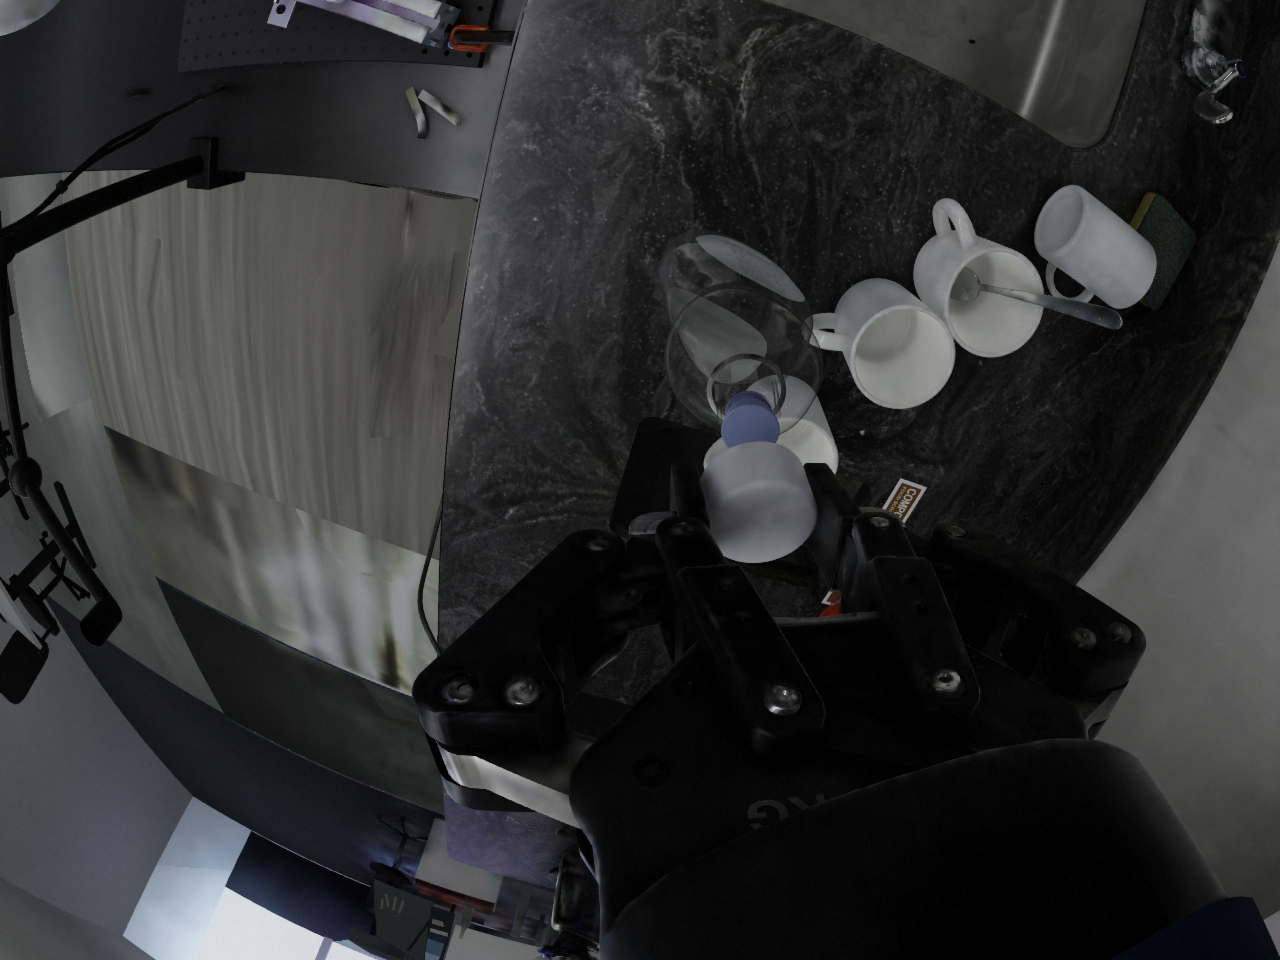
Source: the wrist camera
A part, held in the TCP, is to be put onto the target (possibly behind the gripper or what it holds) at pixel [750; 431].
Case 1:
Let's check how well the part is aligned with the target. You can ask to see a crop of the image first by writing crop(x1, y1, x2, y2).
crop(620, 360, 870, 610)
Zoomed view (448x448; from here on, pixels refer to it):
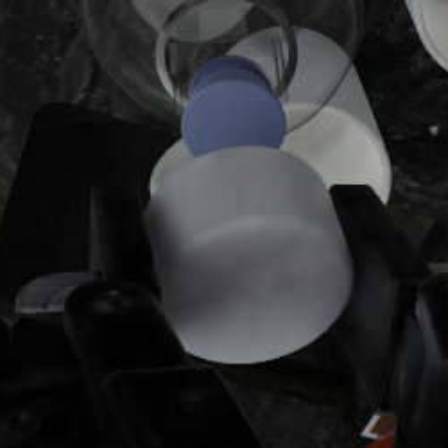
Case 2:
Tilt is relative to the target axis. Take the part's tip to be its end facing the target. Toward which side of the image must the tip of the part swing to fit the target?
Right
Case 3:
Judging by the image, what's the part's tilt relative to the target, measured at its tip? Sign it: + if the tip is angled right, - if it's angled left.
-8°
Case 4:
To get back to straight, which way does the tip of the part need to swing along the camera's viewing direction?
Away from the camera
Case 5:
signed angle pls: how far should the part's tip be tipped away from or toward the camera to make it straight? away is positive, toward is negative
+7°
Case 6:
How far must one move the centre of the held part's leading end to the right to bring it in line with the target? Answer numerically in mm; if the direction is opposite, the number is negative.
0
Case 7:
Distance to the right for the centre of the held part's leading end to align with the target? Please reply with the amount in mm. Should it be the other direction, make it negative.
0
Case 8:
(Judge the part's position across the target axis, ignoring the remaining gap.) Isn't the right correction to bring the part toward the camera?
No
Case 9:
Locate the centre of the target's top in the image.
(233, 128)
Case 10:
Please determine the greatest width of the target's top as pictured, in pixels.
105
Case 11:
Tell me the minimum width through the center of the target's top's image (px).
92
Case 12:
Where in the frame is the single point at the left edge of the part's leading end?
(141, 237)
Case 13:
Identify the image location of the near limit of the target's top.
(230, 80)
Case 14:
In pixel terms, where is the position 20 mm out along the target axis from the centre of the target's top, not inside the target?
(237, 182)
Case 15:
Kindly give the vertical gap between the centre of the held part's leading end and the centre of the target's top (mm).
36
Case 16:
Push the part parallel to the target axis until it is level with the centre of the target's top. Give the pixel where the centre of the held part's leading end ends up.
(231, 120)
